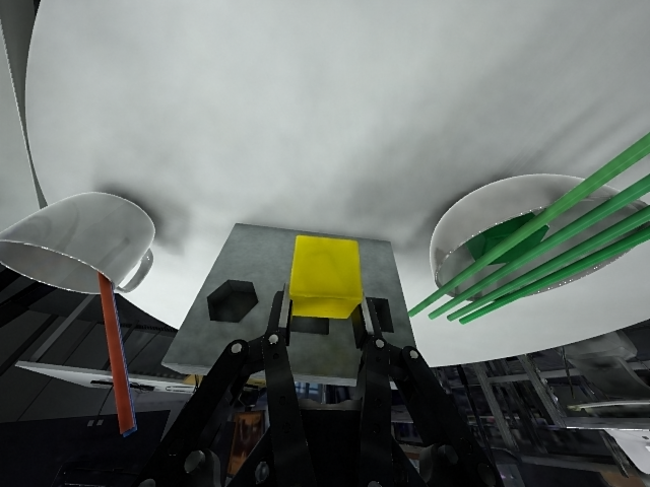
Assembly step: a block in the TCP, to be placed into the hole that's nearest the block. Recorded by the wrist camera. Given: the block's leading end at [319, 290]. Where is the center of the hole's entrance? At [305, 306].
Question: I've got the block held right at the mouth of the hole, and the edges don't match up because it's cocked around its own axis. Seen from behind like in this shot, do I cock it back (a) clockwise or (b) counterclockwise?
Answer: a
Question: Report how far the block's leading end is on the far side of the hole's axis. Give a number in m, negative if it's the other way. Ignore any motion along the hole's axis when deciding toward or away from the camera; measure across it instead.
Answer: 0.005
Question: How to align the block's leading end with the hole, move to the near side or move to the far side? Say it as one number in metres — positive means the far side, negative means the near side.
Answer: -0.005
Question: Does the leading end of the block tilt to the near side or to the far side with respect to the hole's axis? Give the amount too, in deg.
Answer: 7° to the far side
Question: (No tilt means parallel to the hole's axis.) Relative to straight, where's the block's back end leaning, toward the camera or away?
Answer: It's leaning toward the camera.
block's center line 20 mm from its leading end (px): [322, 281]
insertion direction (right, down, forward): [-0.12, 0.67, 0.73]
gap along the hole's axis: 0.030 m
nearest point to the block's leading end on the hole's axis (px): [306, 292]
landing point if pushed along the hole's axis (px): [316, 304]
